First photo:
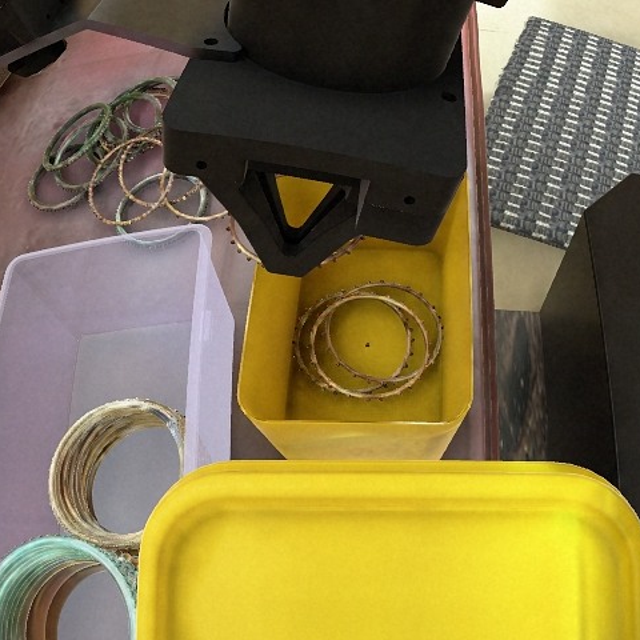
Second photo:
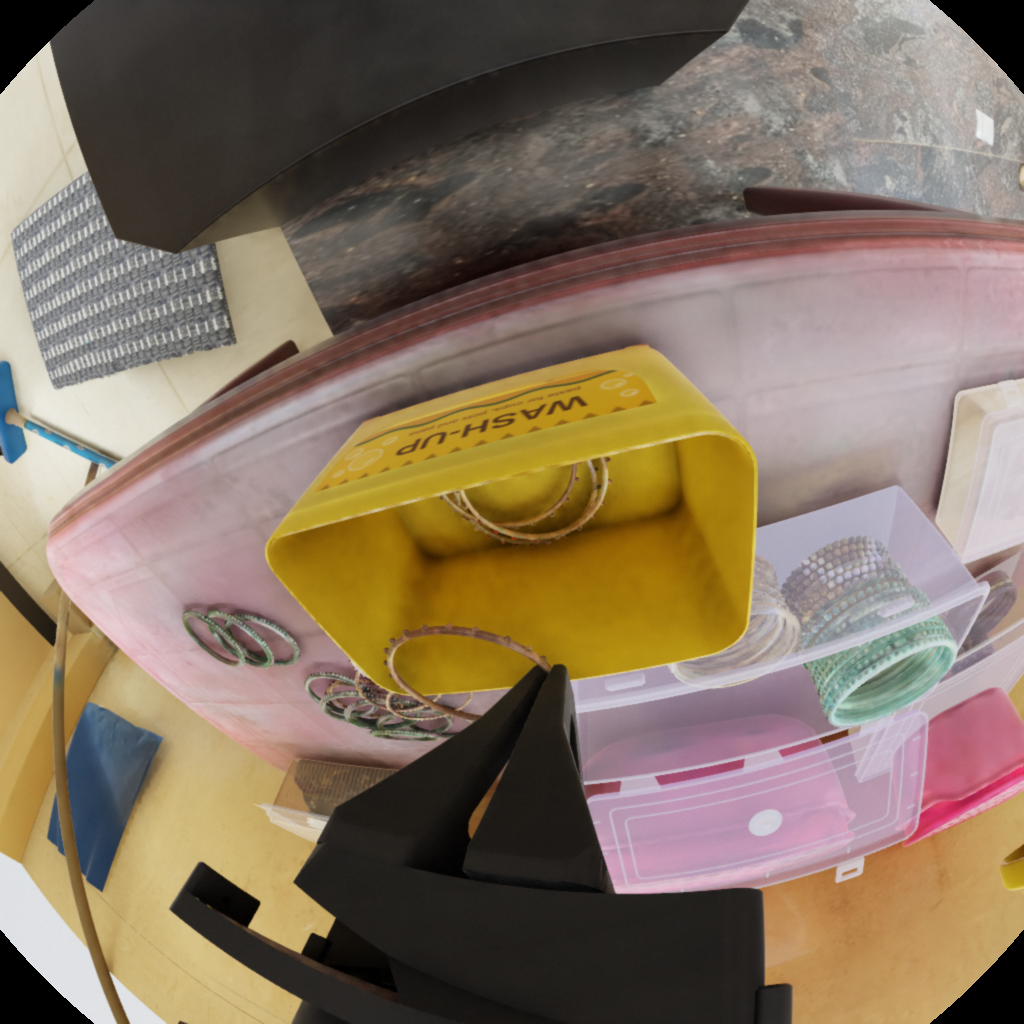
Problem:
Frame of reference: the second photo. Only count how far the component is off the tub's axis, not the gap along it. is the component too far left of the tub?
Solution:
yes
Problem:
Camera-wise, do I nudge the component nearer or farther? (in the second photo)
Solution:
nearer
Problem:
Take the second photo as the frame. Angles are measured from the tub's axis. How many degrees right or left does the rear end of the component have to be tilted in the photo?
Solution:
6° right.
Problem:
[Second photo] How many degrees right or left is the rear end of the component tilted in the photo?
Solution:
6° left.
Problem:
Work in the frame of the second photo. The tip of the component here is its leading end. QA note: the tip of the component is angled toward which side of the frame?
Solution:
Right
